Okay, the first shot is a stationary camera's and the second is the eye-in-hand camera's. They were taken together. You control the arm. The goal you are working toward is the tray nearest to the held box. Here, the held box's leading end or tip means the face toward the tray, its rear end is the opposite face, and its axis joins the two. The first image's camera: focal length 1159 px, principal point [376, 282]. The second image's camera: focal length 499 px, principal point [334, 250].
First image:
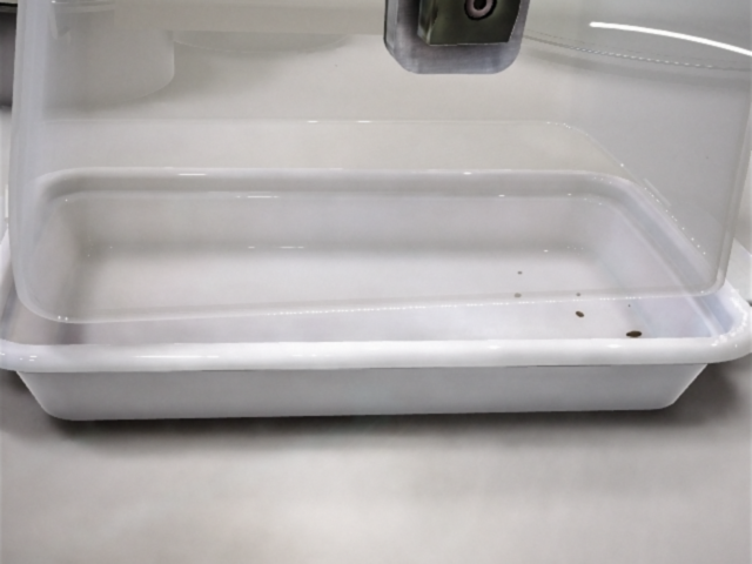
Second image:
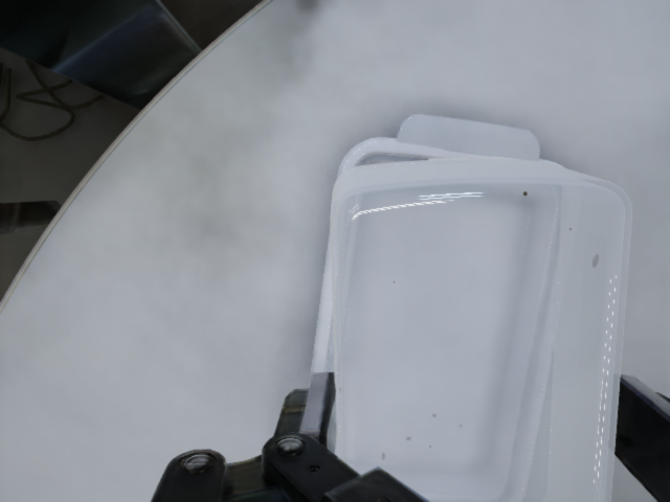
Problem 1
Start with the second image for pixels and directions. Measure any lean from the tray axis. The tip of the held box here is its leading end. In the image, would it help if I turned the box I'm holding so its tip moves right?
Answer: No
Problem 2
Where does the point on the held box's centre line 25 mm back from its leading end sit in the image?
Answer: [454, 373]
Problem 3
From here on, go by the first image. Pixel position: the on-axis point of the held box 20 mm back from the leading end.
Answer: [369, 119]
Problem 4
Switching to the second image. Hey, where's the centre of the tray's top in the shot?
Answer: [437, 341]
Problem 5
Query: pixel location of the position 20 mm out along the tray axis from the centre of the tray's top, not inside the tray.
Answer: [450, 357]
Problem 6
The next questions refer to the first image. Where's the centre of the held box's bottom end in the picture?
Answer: [358, 202]
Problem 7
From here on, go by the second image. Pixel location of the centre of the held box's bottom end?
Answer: [445, 347]
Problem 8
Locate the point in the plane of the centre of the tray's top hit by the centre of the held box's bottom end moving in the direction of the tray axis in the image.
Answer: [439, 340]
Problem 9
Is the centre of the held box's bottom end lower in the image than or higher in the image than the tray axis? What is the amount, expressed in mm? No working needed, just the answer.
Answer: Higher, 0.3 mm
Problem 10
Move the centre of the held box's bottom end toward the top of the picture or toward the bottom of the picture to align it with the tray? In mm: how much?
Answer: Down, 0.3 mm
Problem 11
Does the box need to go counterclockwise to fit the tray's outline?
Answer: No
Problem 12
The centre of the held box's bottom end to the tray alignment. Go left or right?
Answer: Left
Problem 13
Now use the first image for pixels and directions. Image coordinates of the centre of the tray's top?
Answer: [358, 243]
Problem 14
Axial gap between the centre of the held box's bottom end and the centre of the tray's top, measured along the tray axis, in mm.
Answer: 9.5 mm
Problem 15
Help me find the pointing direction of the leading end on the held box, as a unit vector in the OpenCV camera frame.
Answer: [-0.12, 0.85, 0.52]
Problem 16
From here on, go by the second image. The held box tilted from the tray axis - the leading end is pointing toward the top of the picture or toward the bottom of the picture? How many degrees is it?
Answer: Up, 3 deg
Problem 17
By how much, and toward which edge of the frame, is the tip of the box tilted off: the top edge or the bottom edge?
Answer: 3° toward the top edge
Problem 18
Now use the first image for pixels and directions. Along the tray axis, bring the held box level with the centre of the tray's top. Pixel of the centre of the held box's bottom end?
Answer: [356, 242]
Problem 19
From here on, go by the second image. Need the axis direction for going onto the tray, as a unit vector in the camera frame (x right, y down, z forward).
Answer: [-0.03, -0.12, 0.99]
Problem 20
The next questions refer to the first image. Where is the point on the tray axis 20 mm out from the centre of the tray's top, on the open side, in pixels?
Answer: [362, 158]
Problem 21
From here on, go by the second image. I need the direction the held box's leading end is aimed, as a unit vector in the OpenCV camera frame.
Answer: [0.08, -0.17, 0.98]
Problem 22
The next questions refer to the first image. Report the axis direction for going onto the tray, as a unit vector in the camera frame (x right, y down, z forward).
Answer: [-0.05, 0.90, 0.43]
